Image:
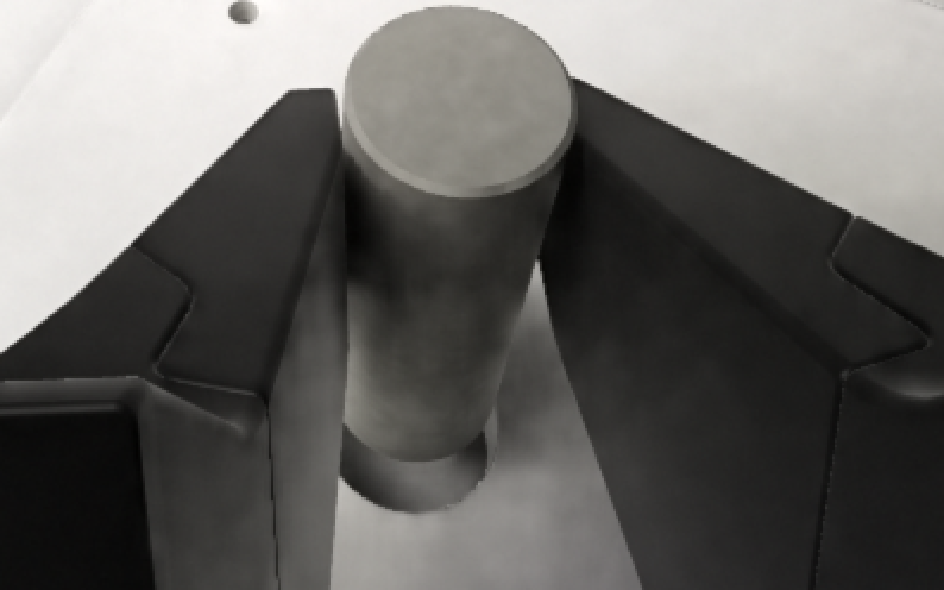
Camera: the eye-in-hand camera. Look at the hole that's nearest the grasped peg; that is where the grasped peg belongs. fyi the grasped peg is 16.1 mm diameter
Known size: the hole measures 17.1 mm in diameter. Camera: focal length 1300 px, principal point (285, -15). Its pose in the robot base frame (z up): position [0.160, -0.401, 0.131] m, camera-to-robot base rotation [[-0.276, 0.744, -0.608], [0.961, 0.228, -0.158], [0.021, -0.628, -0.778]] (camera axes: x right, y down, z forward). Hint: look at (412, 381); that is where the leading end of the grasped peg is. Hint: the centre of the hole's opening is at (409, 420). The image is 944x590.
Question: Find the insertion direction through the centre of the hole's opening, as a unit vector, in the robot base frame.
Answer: [0.00, 0.00, -1.00]
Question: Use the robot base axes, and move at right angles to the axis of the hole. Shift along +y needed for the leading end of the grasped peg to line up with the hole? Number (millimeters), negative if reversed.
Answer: +1
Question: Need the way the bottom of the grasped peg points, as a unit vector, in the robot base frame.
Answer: [0.00, 0.03, -1.00]
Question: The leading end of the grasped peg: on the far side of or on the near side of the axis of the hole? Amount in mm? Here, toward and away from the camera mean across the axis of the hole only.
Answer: 3 mm to the far side
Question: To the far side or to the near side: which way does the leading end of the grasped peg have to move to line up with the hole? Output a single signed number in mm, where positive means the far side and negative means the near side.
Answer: -3
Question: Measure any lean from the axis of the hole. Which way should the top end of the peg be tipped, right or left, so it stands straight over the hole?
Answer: It should be tipped right.
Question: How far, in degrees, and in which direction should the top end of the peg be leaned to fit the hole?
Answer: 1.8° to the right
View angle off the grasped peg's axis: 23.2°
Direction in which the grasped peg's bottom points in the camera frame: [0.01, 0.64, 0.77]
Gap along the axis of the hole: 1 mm
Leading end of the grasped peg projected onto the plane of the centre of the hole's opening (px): (411, 387)
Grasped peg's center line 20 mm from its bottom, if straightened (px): (434, 291)
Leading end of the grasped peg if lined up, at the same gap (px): (410, 415)
